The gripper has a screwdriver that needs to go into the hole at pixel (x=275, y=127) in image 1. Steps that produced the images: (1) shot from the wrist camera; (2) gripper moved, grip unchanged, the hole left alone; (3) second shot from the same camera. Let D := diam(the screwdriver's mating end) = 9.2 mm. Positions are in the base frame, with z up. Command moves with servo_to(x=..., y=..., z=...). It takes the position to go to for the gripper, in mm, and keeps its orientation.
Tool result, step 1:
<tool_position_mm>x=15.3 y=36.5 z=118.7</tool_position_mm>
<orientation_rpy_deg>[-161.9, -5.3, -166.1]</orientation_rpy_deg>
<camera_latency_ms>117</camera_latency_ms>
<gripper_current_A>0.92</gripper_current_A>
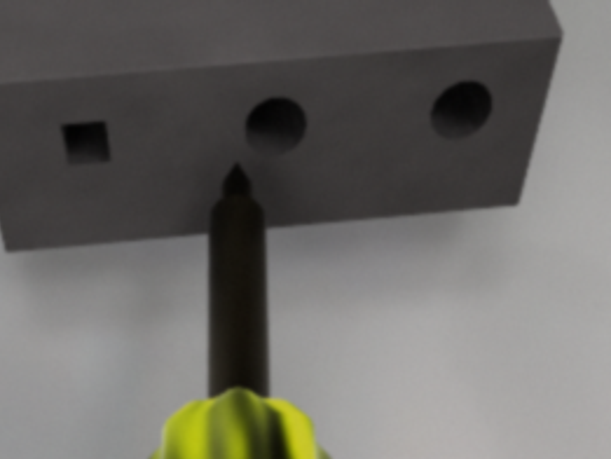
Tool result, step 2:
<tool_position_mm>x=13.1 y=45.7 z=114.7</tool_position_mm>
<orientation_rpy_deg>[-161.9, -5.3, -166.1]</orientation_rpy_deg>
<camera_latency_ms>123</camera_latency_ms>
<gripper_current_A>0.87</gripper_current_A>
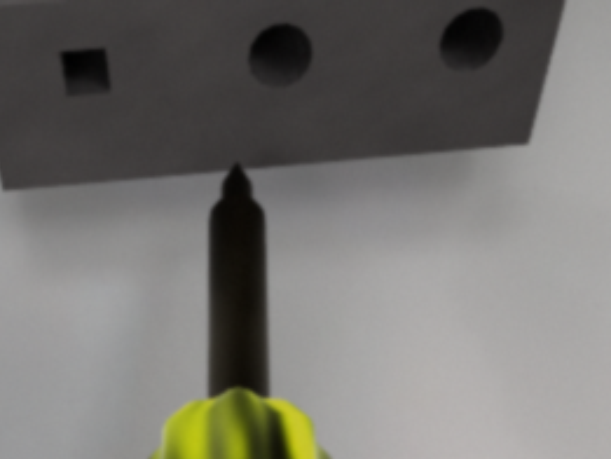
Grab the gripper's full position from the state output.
x=13.1 y=45.7 z=114.7
